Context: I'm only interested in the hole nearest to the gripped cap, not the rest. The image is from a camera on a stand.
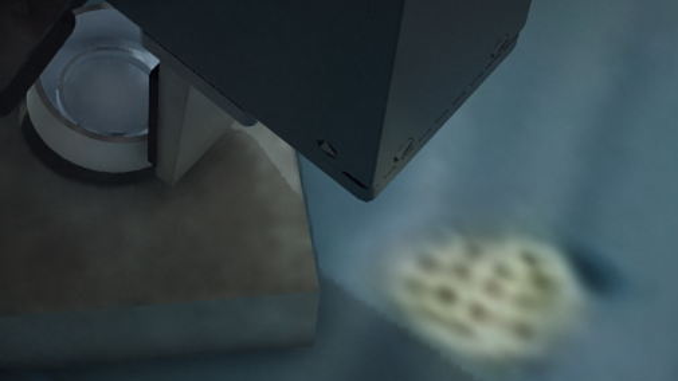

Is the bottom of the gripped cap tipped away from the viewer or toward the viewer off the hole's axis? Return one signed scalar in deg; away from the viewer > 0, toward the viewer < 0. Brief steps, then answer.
If it were straight, the gripped cap would be seen about 39° from end-on
It's seen about 34° from end-on
Its upper end leans 39 - 34 = 5° toward the viewer, so its bottom points away from the viewer
=> 5
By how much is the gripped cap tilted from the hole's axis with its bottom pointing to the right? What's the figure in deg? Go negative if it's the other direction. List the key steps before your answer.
Bottom at [109, 104]
10 mm back along its center line: [114, 77]
If it were straight, that would be at [110, 74]
The difference has a component of 4.8 px to the right
At about 4.94 px/mm, that's 4.8 / 4.94 = 1.0 mm
Its upper end leans asin(1.0 / 10) = 6° that way, so its bottom points to the left
=> -6
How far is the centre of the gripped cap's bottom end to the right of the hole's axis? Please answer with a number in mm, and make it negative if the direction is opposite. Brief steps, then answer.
Bottom at [109, 104], hole at [106, 117]
Gap along the axis ≈ 3.4 mm
Pushed straight in, it lands at [108, 114]
Its miss has a component of 2.3 px to the right
Scale that way ≈ 4.87 px/mm
Offset = 2.3 / 4.87 = 0.5 mm
=> 0.5
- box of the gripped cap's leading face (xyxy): [25, 36, 191, 175]
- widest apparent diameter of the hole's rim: 174 px
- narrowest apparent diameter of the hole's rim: 135 px
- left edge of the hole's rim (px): [19, 114]
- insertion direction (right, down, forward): [-0.10, 0.60, 0.79]
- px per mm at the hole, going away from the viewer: 3.8
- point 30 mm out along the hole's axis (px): [109, 24]
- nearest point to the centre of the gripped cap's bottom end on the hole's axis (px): [106, 107]
